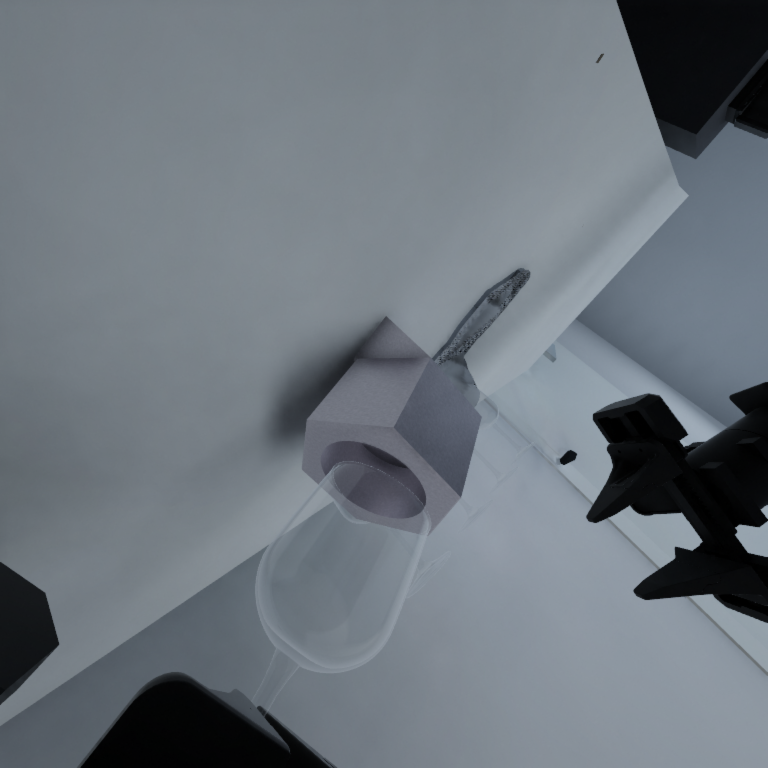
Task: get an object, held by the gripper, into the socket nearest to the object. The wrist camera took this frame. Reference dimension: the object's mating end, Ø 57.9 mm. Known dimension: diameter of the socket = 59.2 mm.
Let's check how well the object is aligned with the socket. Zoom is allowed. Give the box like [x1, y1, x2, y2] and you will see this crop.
[130, 318, 580, 768]
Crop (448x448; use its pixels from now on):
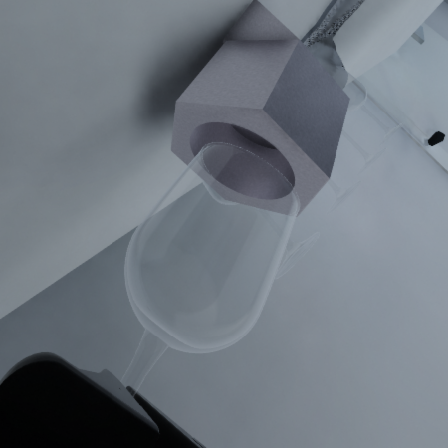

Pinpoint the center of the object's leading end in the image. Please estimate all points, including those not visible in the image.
[247, 180]

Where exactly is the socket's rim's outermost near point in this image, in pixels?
[253, 132]

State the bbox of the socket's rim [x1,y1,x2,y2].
[190, 122, 294, 199]

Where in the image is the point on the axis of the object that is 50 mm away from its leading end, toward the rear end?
[185, 287]

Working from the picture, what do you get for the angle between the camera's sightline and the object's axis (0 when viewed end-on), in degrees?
66°

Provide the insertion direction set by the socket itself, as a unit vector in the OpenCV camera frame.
[0.38, -0.58, 0.72]

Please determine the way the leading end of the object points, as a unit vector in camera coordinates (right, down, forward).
[0.47, -0.60, 0.64]

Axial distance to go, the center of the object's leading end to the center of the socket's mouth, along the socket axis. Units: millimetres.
9 mm

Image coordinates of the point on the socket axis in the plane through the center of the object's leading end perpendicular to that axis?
[232, 178]

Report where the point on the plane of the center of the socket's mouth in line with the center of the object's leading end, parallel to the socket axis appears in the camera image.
[255, 165]

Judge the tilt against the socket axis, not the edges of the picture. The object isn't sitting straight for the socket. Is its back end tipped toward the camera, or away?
Away

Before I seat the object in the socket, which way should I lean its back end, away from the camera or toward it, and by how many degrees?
Toward the camera, by 5 degrees.

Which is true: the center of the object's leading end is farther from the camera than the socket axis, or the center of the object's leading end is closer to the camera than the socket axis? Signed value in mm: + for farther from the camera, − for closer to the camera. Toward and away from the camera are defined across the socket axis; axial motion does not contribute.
-6

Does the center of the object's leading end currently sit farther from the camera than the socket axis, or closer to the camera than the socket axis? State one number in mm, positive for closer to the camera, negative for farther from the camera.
6

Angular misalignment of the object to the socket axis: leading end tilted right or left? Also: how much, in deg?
Right, 5°

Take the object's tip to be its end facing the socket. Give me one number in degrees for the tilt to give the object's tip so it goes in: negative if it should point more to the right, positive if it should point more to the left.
+5°
